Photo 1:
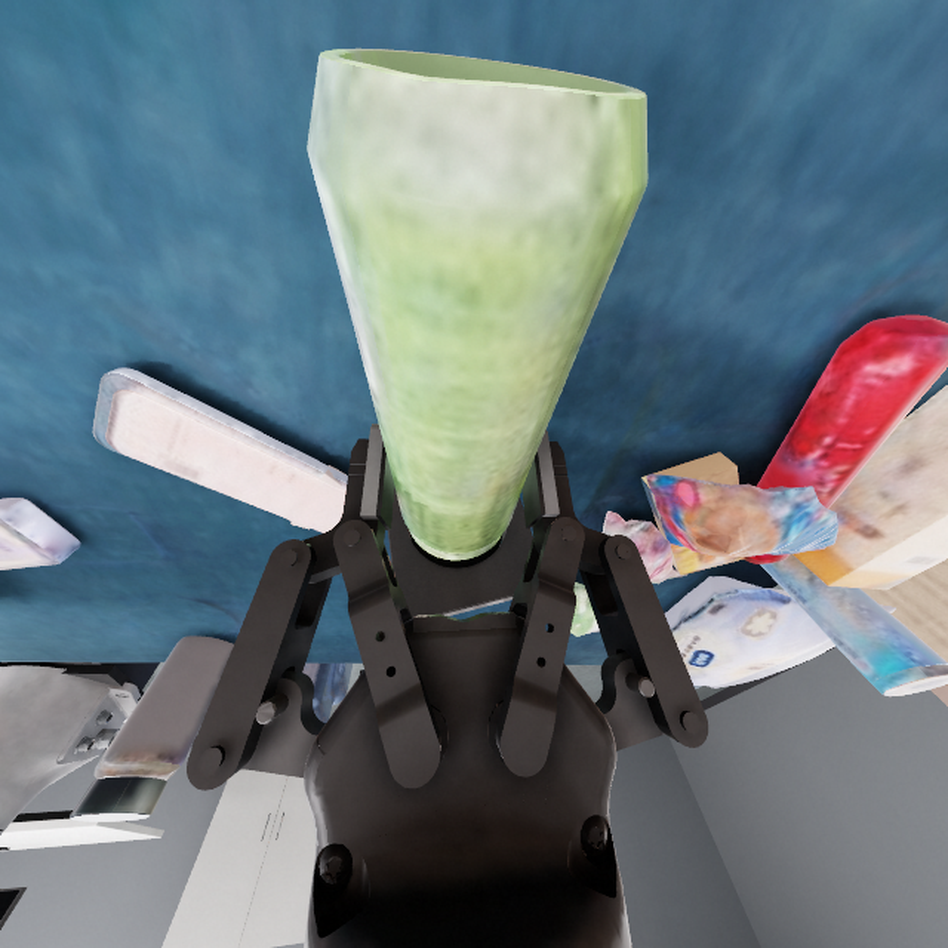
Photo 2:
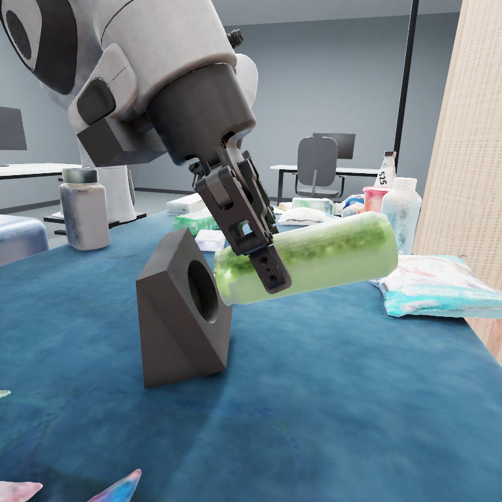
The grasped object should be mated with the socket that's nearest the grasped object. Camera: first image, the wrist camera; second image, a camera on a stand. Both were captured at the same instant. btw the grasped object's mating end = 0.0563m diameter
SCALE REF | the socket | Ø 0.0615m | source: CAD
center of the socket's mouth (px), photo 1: (457, 516)
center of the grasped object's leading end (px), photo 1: (456, 513)
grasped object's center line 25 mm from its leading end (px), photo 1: (458, 489)
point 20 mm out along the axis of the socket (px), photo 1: (458, 504)
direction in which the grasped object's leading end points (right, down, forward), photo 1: [-0.08, 0.57, 0.82]
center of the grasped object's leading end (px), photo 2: (223, 277)
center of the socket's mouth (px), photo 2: (204, 290)
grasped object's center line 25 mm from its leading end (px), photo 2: (248, 272)
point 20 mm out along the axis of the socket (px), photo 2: (223, 284)
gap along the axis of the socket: 21.7 mm
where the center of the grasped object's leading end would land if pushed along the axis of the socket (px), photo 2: (201, 284)
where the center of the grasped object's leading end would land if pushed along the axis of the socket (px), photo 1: (456, 526)
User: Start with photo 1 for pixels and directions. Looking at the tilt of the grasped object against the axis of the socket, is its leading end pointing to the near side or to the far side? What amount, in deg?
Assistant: near side, 7°
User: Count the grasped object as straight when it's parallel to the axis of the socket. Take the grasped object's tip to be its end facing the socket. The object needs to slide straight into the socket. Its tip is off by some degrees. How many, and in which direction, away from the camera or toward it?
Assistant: 7 degrees, toward the camera.
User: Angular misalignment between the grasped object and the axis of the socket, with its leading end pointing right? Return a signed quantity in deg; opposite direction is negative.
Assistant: 0
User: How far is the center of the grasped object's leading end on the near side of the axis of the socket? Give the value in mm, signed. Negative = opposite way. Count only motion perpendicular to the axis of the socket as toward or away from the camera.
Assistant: 6.1
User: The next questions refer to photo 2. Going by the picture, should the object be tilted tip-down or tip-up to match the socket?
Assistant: tip-down
